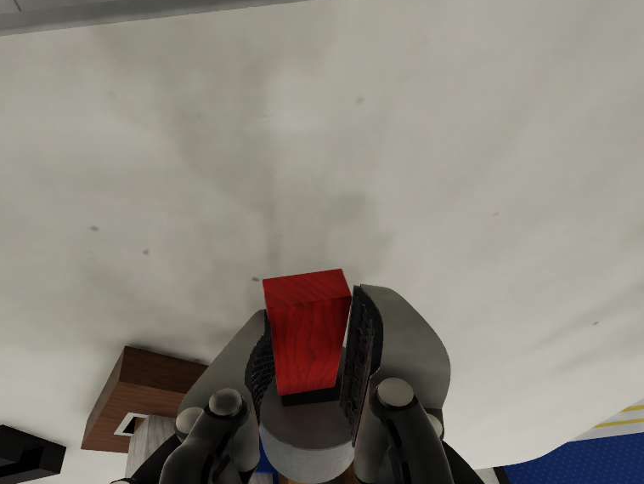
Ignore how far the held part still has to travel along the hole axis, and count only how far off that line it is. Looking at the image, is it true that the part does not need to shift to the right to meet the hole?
No

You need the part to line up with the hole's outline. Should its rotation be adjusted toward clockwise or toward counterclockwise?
It should be adjusted toward clockwise.

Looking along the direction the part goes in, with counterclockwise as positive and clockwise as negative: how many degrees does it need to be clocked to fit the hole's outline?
-3°

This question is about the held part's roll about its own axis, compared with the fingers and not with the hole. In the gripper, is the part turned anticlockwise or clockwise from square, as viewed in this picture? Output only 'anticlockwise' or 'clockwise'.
anticlockwise
